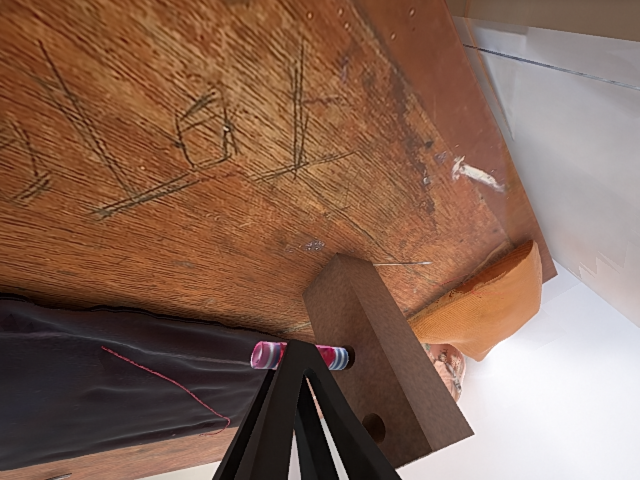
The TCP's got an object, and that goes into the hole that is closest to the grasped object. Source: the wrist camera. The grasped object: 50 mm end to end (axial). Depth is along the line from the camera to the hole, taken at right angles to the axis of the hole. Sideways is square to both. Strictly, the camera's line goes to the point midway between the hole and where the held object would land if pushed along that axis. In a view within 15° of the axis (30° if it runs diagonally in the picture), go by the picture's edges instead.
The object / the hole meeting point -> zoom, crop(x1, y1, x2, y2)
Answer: crop(250, 270, 390, 410)
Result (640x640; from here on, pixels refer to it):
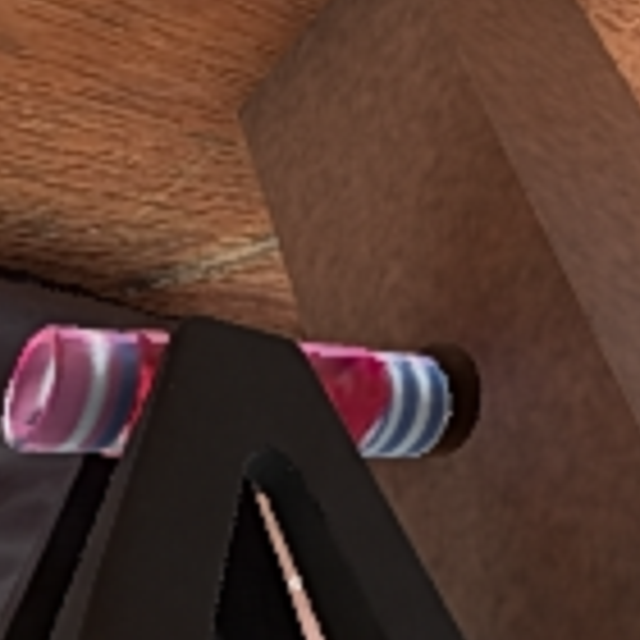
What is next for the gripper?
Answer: Tilt the object's tail end 3° toward the bottom of the picture, pivoting on its leading end. Shift the object 0.6 mm toward the top of the picture. Then push it straight in.
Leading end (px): (417, 404)
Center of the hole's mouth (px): (438, 398)
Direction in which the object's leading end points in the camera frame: [0.81, 0.27, 0.52]
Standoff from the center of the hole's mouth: 3.3 mm
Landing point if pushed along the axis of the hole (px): (437, 404)
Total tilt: 4°
